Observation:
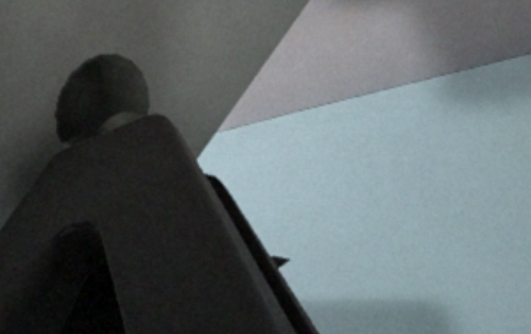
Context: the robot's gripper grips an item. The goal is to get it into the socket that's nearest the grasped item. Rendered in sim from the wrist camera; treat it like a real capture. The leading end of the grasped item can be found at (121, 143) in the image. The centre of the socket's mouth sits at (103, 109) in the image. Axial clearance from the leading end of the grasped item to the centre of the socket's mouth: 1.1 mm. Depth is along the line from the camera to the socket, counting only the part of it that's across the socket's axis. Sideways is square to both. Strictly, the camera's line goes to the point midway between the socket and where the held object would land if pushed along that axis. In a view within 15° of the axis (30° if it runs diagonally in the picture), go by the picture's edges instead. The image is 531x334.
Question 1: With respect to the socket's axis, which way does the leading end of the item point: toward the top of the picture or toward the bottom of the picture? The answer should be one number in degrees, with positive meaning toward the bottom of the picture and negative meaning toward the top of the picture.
-10

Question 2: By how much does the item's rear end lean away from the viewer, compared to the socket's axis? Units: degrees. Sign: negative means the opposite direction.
-3

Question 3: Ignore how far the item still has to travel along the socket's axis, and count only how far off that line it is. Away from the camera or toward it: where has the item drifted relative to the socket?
Away from it

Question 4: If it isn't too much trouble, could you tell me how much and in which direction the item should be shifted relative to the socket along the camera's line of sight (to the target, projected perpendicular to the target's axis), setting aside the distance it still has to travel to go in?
3 mm toward the camera

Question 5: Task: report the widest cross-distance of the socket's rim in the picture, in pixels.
115

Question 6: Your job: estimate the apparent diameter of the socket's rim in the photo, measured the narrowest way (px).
90

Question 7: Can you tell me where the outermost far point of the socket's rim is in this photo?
(144, 127)

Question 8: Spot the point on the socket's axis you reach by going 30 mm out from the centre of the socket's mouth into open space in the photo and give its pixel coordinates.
(299, 187)

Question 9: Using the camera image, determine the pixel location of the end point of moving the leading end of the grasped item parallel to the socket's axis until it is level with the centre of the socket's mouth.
(116, 141)

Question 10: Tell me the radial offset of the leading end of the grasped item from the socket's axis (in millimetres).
4
